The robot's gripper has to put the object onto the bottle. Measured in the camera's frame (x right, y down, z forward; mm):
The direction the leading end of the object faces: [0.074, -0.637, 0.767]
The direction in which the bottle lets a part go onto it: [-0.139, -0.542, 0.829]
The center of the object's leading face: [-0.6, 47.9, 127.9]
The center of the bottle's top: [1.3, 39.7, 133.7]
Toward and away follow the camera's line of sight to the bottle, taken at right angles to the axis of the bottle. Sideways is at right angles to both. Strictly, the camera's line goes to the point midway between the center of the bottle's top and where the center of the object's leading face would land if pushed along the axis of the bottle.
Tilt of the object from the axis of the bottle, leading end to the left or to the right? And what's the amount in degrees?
13° right
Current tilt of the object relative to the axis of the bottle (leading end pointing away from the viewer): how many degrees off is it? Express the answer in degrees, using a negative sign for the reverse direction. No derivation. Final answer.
-5
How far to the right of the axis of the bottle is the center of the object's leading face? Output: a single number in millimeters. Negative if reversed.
-3.5
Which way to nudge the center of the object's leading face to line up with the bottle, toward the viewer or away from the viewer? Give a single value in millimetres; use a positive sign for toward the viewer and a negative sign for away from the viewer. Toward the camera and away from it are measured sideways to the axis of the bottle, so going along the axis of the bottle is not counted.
3.3
